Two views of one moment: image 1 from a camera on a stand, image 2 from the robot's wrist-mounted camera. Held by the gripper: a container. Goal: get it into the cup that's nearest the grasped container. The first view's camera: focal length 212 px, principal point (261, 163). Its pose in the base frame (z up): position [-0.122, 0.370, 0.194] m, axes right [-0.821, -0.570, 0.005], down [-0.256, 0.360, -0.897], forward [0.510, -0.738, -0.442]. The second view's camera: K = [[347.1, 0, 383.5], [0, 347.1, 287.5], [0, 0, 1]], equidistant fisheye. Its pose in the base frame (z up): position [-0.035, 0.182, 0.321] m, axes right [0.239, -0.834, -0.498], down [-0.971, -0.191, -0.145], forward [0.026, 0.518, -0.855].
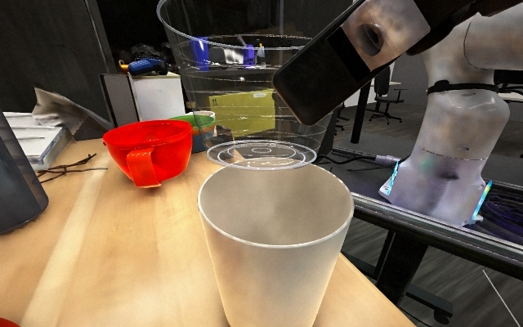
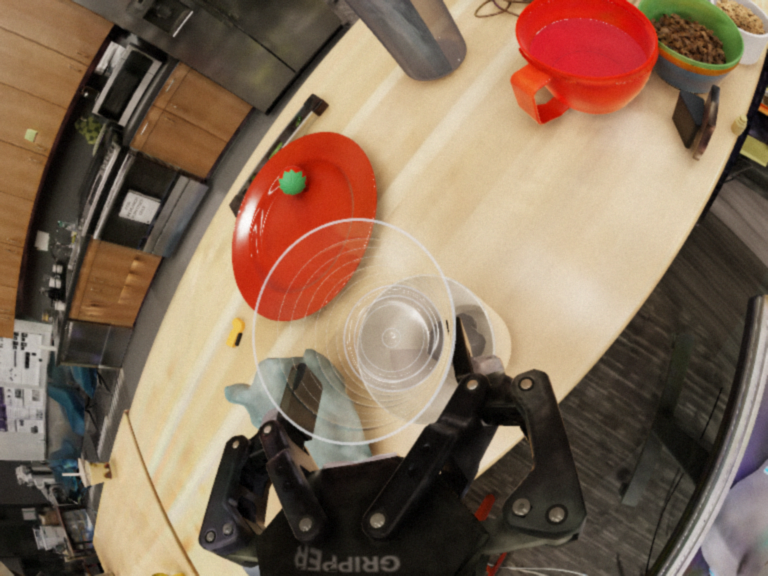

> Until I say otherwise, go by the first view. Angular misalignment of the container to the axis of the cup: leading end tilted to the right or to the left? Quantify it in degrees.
0°

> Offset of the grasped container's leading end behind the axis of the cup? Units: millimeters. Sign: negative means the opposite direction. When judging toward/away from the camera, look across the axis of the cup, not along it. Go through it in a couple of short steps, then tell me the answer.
The first view: leading end at (261, 156), cup at (273, 188)
The second view: leading end at (393, 338), cup at (419, 349)
Let g be the gap along the axis, d the offset away from the first view's camera, and s the offset to the right in the first view
s ≈ -7.9 mm
In the first view it looks 18.7 mm out along the axis: 0.84 g + 0.54 d + 0.02 s = 18.7
In the second view it looks 15.2 mm out along the axis: 0.41 g - 0.88 d - 0.24 s = 15.2
Solving: g = 24.8 mm, d = -3.6 mm
Answer: -3.6

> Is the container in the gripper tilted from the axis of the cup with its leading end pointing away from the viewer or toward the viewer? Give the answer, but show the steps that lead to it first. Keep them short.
If it were straight, the container would be seen about 66° from end-on
It's seen about 74° from end-on
Its tail end leans 74 - 66 = 8° away from the viewer, so its leading end points toward the viewer
Answer: Toward
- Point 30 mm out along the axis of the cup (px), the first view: (275, 145)
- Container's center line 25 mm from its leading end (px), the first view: (262, 112)
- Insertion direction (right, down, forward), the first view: [-0.01, 0.90, 0.44]
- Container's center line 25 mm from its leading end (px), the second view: (376, 335)
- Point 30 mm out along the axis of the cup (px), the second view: (398, 349)
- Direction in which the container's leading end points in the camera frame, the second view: [0.37, 0.19, 0.91]
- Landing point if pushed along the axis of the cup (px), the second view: (411, 339)
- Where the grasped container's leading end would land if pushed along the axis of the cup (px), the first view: (261, 191)

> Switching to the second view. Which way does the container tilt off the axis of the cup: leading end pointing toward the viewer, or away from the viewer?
Away

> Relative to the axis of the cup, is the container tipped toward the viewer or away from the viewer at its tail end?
Toward

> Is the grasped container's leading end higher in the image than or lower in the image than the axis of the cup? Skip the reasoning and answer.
Higher

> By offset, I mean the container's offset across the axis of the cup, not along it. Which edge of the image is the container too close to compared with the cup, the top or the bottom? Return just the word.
top
